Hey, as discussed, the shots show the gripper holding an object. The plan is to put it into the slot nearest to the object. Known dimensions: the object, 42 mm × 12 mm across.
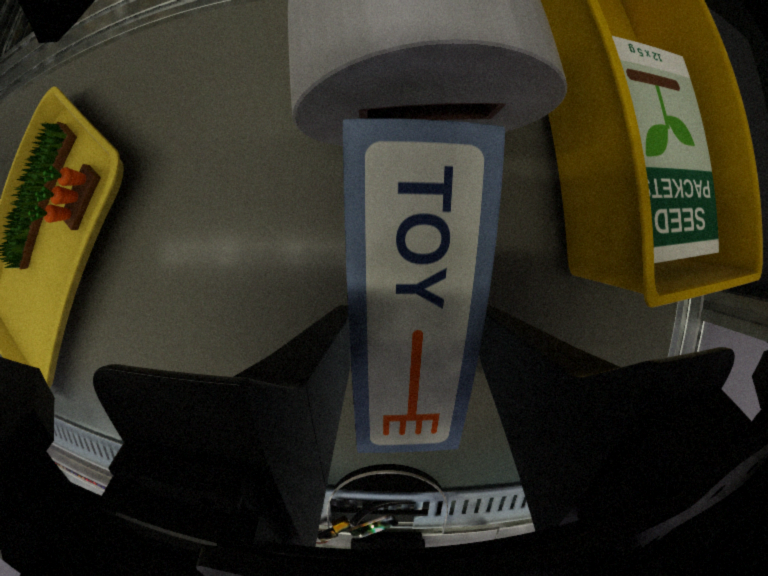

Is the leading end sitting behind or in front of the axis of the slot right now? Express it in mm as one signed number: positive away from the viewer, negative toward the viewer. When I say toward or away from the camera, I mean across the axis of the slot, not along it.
-29.0
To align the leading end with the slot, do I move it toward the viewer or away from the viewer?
away
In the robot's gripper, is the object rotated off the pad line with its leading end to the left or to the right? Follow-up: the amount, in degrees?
0°
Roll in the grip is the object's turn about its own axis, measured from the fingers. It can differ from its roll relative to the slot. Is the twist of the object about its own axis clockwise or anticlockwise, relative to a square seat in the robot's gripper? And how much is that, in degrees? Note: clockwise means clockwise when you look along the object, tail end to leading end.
0°
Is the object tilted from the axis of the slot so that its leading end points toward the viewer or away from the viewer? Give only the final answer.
toward
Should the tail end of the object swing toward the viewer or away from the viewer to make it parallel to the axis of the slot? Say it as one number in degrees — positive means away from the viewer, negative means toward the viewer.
-15
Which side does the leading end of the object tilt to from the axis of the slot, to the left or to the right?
right
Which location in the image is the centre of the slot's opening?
(431, 112)
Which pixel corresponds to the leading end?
(423, 120)
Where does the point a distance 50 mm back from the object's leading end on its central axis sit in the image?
(417, 291)
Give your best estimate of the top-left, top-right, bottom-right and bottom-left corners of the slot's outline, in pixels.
(367, 109), (498, 104), (485, 118), (367, 124)
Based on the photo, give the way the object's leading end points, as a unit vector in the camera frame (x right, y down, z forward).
[0.01, -0.91, -0.42]
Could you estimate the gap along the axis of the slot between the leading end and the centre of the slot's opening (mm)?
12.8 mm
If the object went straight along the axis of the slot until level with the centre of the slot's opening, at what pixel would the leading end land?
(417, 79)
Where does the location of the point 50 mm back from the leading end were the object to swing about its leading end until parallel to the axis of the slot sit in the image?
(445, 306)
